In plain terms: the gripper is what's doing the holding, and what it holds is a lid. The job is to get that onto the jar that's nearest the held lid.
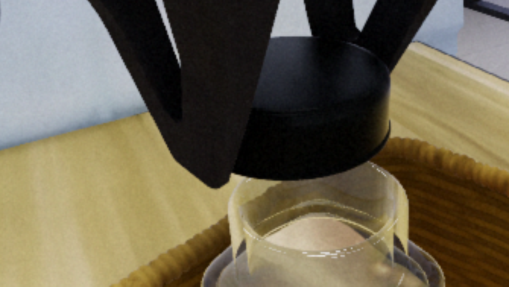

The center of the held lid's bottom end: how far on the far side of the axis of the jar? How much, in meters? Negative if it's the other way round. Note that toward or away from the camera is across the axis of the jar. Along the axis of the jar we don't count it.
0.010
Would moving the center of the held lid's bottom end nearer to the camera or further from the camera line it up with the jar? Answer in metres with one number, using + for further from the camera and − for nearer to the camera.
-0.010
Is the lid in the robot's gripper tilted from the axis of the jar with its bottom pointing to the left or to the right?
Left
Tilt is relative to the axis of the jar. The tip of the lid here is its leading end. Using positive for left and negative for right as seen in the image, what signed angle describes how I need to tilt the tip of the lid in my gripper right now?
-3°
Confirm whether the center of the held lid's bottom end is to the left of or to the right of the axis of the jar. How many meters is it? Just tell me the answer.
Left, 0.005 m
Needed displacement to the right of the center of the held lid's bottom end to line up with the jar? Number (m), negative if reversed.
0.005
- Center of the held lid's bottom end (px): (288, 125)
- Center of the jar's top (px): (315, 196)
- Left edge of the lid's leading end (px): (189, 127)
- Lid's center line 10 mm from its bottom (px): (287, 83)
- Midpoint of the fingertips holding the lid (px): (282, 129)
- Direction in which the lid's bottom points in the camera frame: [0.03, 0.92, 0.39]
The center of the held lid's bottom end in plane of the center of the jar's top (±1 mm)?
No
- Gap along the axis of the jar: 0.012 m
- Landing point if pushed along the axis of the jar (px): (292, 171)
